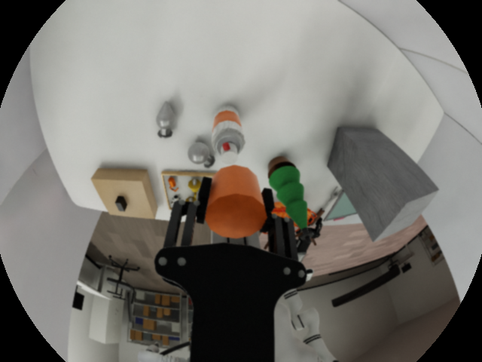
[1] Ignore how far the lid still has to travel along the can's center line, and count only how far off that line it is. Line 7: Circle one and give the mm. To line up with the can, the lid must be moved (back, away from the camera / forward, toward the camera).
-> Back, away from the camera, 3.9 mm
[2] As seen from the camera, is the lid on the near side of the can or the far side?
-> near
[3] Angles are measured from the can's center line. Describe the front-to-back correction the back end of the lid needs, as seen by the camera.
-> Leaning away from the camera
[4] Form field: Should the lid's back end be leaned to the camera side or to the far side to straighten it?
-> The back end should be leaned 11° to the far side.
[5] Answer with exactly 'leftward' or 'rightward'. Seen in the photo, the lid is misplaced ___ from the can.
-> rightward
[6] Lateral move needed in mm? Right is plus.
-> -2.3 mm
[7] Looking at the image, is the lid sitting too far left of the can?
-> No
